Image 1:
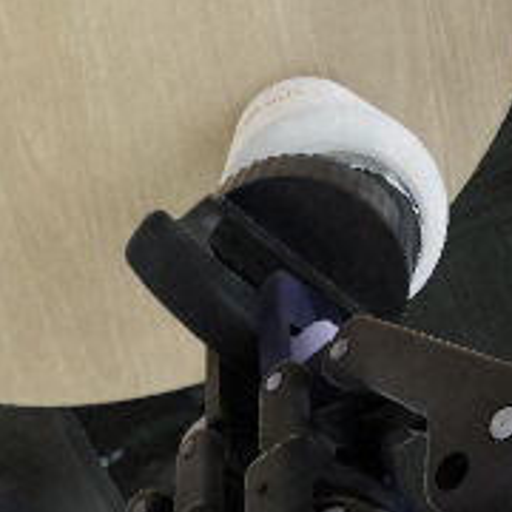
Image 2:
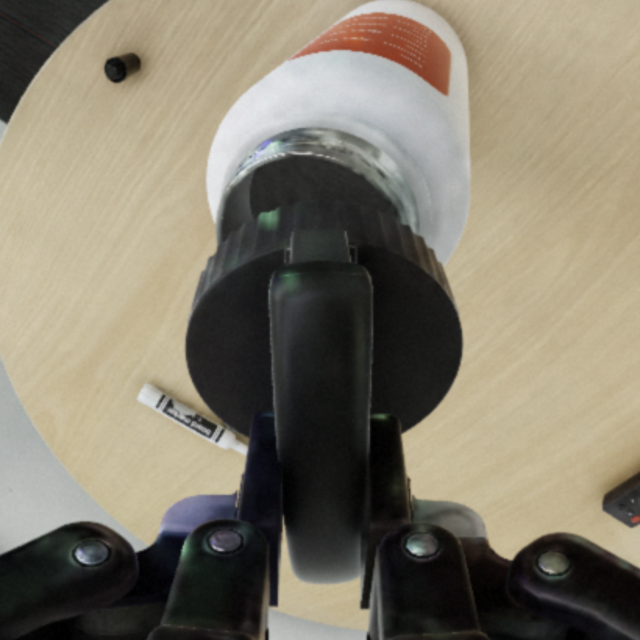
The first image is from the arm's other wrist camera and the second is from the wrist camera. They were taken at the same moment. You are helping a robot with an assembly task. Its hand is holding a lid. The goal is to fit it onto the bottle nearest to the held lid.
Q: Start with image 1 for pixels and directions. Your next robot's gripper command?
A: Tilt the lid's tail end 11 degrees right and 7 degrees towards the camera, pivoting on its leading end. Move the lid 13.1 mm right and 5.8 mm away from the camera. Then slide it straight on.
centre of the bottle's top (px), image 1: x=342, y=245
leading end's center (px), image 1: x=302, y=253
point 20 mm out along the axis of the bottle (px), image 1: x=348, y=262
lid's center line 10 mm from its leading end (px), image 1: x=299, y=267
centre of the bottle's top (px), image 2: x=308, y=245
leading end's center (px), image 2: x=322, y=313
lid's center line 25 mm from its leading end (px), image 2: x=323, y=373
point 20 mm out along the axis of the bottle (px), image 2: x=289, y=280
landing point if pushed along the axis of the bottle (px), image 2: x=334, y=283
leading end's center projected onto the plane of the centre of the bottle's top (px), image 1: x=300, y=240
